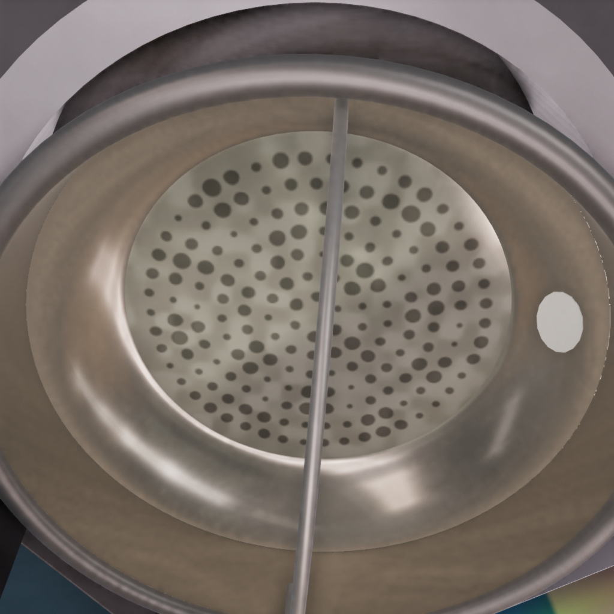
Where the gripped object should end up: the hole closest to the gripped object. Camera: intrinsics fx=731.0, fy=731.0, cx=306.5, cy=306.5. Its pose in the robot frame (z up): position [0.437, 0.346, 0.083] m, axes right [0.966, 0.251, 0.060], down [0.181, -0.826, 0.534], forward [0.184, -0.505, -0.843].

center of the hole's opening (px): (309, 330)
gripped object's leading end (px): (315, 313)
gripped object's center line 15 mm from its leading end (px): (308, 428)
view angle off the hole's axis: 34°
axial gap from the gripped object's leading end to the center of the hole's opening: 2.3 mm
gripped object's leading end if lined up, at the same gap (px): (311, 344)
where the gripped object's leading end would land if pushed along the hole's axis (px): (314, 299)

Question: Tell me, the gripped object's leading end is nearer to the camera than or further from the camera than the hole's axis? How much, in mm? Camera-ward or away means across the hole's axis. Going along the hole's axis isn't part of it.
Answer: nearer, 3.3 mm

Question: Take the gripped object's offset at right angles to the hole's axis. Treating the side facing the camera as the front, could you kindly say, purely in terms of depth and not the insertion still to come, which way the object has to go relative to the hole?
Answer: Toward the back

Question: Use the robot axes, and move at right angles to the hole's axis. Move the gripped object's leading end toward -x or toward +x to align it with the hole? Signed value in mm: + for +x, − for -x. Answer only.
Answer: 0.5

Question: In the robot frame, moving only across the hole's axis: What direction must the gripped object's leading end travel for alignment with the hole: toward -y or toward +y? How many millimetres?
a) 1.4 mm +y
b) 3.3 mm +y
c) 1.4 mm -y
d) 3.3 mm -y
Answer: d

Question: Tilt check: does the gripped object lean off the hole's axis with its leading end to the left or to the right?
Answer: right

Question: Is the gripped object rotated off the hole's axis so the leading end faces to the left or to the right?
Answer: right

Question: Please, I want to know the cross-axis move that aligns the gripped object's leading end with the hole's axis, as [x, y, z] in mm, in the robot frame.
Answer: [0.5, -3.3, 0.0]

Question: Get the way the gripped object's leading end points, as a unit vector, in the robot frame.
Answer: [0.10, 0.03, -0.99]

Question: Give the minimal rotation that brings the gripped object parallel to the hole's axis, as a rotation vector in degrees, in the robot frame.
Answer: [-2, 6, 0]
